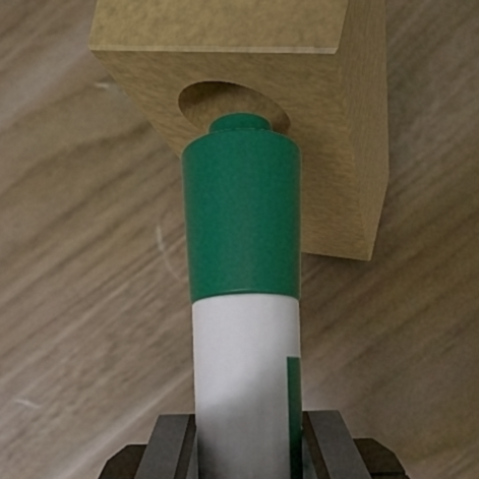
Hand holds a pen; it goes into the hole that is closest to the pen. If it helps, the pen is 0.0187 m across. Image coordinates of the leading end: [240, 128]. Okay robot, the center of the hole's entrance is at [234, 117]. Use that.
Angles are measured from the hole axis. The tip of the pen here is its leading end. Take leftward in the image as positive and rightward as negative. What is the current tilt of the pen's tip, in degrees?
14°

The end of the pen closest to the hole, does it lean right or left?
It leans left.

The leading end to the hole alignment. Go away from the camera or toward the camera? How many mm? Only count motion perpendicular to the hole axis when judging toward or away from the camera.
away, 13.2 mm

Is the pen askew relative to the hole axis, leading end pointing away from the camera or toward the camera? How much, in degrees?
away, 2°

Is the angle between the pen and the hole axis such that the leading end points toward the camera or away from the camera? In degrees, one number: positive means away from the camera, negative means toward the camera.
2

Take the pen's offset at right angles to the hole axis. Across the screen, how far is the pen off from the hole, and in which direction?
1.3 mm to the right

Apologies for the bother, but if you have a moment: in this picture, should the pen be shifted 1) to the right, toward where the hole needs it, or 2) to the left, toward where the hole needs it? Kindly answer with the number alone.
2

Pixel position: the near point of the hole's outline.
[241, 85]

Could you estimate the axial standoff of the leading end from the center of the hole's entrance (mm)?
8.1 mm

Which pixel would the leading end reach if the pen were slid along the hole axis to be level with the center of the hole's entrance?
[251, 77]
